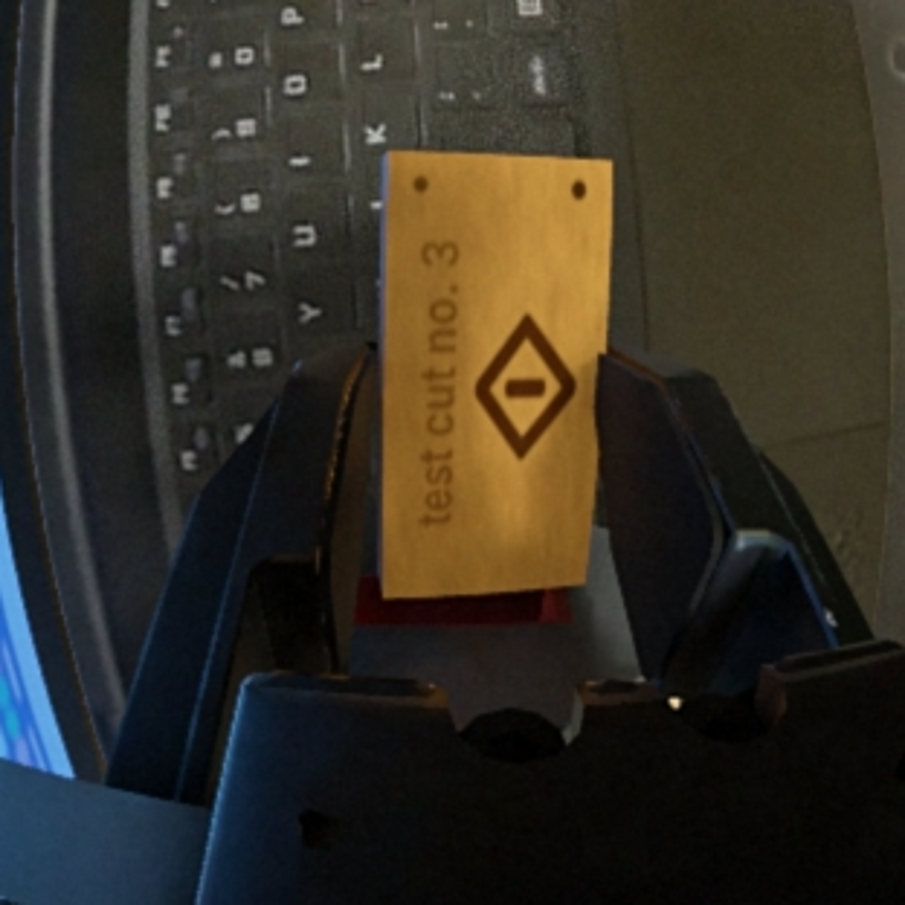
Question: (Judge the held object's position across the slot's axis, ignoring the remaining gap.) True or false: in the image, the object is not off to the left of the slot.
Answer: True

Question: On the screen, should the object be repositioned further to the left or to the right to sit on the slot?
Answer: It should be repositioned further to the left.

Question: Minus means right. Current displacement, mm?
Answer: -5.1 mm

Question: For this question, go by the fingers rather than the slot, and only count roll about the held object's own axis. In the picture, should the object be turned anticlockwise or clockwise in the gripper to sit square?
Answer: clockwise

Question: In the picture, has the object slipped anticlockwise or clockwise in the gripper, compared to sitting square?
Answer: anticlockwise

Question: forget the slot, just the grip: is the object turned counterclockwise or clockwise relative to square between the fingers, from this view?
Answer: counterclockwise

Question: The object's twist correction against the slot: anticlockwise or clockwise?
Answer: The twist correction is clockwise.

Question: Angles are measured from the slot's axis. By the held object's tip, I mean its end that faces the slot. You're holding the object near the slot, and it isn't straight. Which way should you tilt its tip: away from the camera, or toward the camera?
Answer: away

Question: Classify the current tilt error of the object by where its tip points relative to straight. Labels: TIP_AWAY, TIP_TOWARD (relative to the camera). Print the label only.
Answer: TIP_TOWARD

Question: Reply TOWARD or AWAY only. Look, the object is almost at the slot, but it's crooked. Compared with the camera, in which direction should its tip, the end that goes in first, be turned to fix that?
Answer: AWAY
